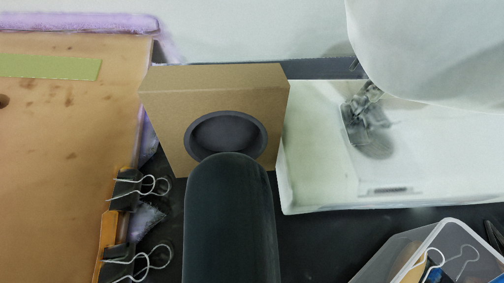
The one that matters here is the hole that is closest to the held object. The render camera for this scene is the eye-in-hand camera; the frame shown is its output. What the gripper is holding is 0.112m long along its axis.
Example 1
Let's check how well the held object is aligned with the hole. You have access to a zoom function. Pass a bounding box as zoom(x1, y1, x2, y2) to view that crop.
zoom(80, 3, 360, 283)
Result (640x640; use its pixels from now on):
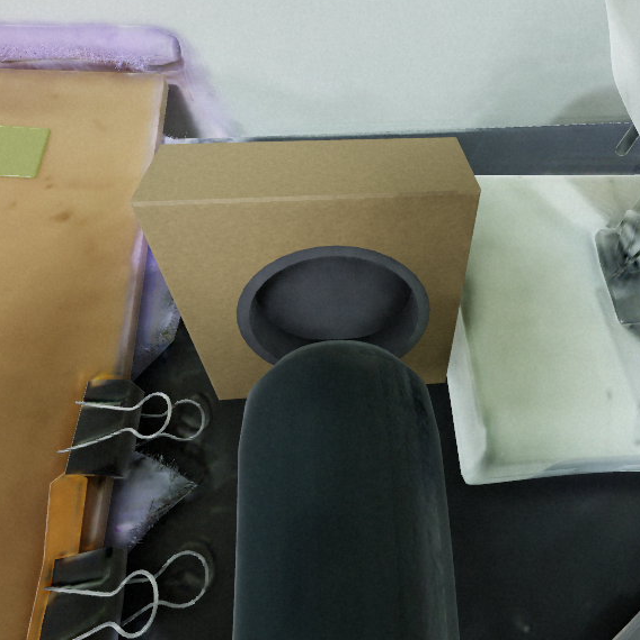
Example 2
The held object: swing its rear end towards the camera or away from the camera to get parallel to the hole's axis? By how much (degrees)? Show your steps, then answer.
Leading end at (338, 382)
50 mm back along its center line: (342, 567)
If it were straight, that would be at (345, 566)
The difference has a component of 0.2 px away from the camera
At about 1.34 px/mm, that's 0.2 / 1.34 = 0.1 mm
Its rear end leans asin(0.1 / 50) = 0° that way
Answer: 0°
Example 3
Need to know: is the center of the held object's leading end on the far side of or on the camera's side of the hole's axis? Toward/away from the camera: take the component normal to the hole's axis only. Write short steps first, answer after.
Leading end at (338, 382), hole at (335, 321)
Gap along the axis ≈ 19.0 mm
Pushed straight in, it lands at (337, 334)
Its miss has a component of 13.3 px away from the camera
Scale that way ≈ 2.1 px/mm
Offset = 13.3 / 2.1 = 6.3 mm
Answer: far side
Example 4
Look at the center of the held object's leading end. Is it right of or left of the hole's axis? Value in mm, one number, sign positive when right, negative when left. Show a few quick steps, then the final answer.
Leading end at (338, 382), hole at (335, 321)
Gap along the axis ≈ 19.0 mm
Pushed straight in, it lands at (337, 334)
Its miss has a component of 0.9 px right
Scale that way ≈ 3.13 px/mm
Offset = 0.9 / 3.13 = 0.3 mm
Answer: 0.3
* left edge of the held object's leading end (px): (267, 385)
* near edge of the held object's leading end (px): (337, 336)
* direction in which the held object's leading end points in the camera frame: [-0.10, -0.72, 0.69]
